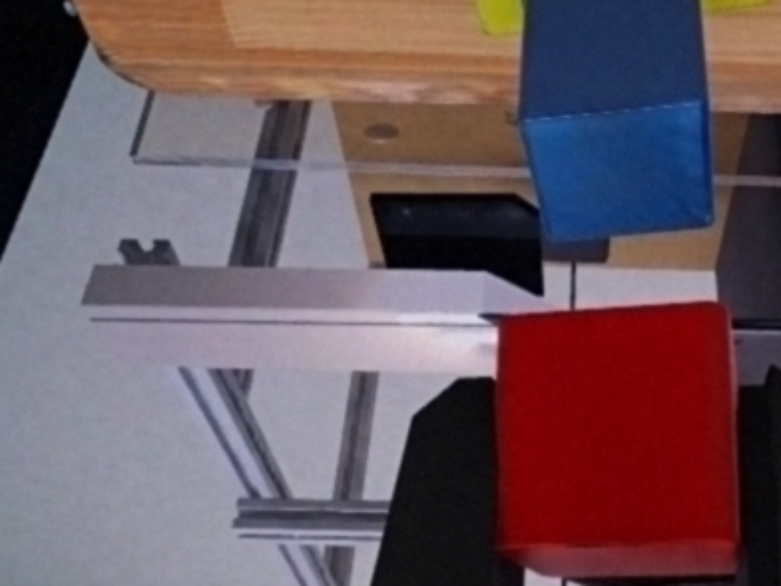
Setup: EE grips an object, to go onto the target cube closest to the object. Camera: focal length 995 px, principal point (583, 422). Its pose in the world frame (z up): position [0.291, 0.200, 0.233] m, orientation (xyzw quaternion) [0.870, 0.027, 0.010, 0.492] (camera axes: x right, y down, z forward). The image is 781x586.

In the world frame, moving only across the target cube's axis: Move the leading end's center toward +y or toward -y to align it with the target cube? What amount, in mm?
-y, 5 mm
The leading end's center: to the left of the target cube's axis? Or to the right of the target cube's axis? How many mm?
0 mm
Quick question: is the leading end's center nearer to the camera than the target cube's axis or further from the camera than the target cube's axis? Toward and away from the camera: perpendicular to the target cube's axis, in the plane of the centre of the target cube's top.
Nearer
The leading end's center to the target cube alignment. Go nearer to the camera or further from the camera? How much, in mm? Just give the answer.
Further, 5 mm
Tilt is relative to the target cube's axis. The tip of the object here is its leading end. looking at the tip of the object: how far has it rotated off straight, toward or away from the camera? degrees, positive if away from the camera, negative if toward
-15°
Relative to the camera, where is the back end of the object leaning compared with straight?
Away from the camera
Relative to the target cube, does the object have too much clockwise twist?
No.
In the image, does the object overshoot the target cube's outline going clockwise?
No.
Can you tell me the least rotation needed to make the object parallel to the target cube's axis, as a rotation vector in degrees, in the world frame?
[-15, -1, 0]
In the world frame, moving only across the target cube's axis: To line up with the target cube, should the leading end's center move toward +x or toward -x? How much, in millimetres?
0 mm
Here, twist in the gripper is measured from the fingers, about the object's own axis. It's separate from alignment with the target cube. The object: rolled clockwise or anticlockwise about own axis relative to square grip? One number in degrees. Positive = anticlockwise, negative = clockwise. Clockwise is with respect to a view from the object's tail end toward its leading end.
6
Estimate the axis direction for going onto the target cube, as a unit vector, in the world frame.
[0.00, 0.00, -1.00]
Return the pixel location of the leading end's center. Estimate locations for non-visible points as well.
(624, 345)
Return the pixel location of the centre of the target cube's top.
(621, 178)
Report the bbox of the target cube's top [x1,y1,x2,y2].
[514, 97, 715, 245]
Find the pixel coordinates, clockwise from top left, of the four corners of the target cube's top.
(514, 118), (710, 97), (715, 231), (546, 245)
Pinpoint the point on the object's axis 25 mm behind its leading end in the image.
(626, 525)
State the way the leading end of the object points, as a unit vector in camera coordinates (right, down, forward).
[0.00, -0.96, 0.27]
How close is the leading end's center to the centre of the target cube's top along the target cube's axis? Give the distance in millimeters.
36 mm
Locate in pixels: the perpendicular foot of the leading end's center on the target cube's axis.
(623, 364)
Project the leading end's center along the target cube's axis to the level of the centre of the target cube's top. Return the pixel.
(622, 156)
